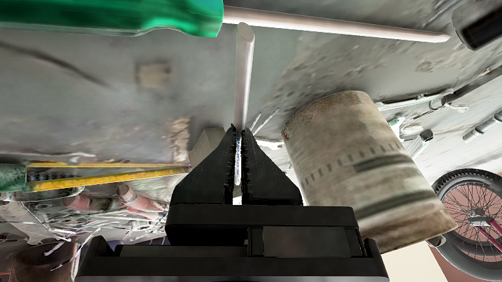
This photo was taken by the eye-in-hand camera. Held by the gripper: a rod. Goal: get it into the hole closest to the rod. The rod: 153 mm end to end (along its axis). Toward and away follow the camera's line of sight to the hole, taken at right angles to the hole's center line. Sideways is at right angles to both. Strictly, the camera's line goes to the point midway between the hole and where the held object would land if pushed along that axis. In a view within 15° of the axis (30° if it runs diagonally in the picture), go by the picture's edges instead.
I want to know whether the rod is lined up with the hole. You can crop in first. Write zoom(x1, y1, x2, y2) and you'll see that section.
zoom(190, 130, 290, 230)
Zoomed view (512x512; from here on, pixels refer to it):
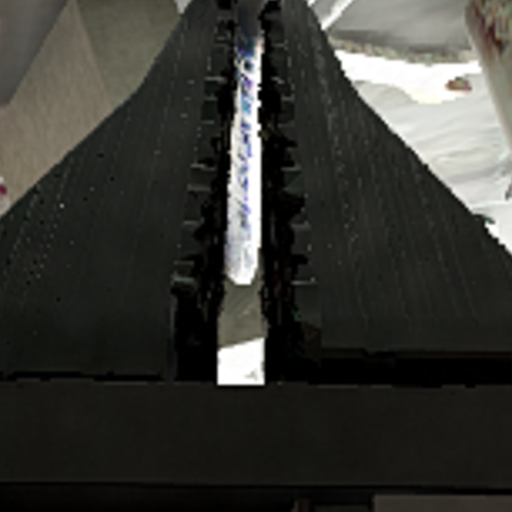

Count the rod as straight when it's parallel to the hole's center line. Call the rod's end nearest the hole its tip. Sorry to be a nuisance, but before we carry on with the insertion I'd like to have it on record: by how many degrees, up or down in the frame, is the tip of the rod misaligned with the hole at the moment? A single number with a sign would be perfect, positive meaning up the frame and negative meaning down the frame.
-15°

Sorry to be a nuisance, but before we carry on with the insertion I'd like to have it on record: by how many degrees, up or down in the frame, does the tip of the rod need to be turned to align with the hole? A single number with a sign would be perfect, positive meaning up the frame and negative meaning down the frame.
+15°

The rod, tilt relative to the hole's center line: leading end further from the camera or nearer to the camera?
Further

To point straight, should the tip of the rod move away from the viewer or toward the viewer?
toward

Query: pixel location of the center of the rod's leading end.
[234, 251]

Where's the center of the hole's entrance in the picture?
[226, 268]

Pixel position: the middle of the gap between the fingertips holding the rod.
[249, 14]

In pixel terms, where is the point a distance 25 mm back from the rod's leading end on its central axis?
[238, 190]

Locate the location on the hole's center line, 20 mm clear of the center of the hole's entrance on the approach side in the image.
[272, 222]

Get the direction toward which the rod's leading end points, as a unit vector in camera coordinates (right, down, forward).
[-0.07, 0.51, 0.86]

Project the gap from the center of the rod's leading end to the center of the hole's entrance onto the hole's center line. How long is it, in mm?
8.0 mm

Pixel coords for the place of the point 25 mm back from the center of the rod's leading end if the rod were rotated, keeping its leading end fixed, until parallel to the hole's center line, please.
[296, 189]

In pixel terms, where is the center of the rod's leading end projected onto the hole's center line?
[244, 251]

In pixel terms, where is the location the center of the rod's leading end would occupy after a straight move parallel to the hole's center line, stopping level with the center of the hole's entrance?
[217, 269]

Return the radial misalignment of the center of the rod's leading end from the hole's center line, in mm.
1.9 mm
